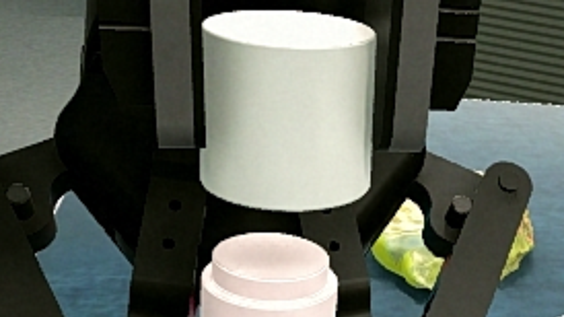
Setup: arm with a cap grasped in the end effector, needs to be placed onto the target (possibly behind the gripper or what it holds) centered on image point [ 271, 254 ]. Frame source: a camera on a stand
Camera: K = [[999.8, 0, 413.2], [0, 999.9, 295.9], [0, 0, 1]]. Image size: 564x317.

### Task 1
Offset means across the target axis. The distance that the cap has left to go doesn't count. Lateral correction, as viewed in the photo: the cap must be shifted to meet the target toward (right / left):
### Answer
Left

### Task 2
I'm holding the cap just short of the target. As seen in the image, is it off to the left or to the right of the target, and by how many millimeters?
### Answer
To the right, 1.8 mm

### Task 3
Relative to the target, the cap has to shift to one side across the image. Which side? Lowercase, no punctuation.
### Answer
left
